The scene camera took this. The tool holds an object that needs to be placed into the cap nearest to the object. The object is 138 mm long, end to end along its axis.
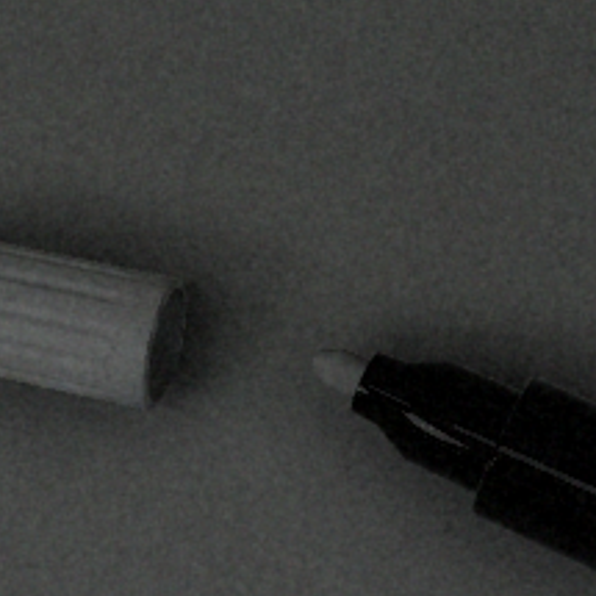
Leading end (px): (311, 357)
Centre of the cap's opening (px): (166, 345)
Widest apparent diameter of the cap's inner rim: 117 px
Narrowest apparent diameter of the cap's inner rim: 27 px
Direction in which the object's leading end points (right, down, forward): [-0.91, -0.41, 0.08]
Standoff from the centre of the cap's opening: 14.1 mm
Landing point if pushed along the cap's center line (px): (174, 328)
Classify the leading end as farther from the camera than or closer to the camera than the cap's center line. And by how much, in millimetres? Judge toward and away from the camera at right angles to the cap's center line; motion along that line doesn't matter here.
Farther, 1.6 mm
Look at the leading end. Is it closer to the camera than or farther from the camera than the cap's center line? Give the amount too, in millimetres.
Farther, 1.6 mm
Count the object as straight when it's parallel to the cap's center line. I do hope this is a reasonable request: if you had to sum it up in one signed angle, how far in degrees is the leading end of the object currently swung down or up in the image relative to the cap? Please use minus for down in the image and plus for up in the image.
+12°
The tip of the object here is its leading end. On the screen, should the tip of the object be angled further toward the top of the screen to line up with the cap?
No
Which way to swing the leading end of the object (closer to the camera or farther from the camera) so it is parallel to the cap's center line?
Closer
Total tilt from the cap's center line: 13°
